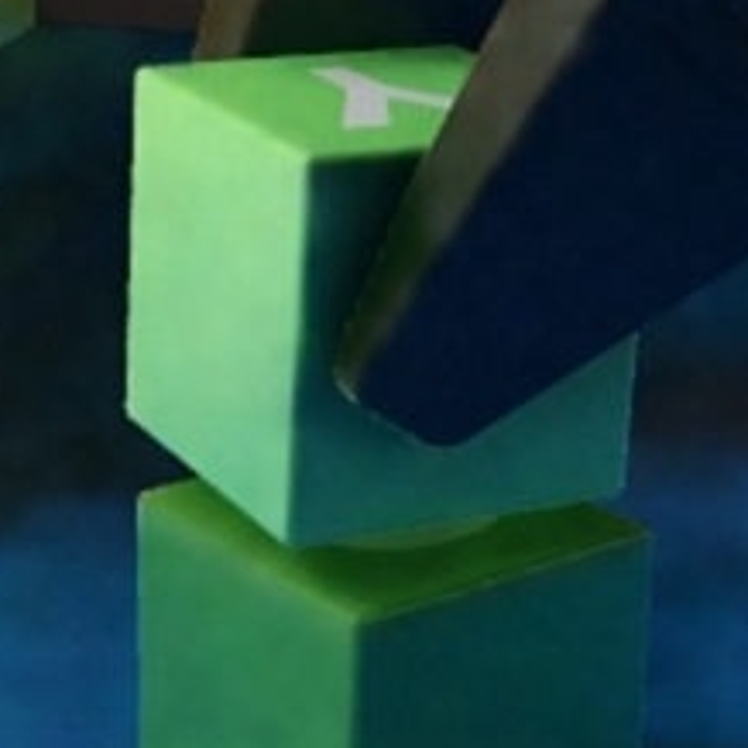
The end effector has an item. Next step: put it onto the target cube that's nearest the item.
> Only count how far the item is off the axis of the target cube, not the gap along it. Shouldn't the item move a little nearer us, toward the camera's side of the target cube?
Yes

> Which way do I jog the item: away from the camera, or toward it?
toward

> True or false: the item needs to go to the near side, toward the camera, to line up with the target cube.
True

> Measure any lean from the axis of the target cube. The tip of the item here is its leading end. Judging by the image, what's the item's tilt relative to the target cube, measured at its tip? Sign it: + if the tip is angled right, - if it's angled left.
-2°

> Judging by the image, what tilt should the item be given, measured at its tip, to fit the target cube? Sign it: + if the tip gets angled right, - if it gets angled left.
2°

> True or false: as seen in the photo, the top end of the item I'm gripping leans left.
False

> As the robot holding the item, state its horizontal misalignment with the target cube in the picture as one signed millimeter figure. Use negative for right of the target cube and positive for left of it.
+2 mm

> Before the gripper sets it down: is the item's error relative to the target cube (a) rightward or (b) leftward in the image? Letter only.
b

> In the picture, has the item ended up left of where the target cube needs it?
Yes

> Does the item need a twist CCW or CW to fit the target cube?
It needs a 9° twist CCW.

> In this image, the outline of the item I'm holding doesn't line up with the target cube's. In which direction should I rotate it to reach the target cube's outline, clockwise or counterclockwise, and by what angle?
Counterclockwise, 9°.
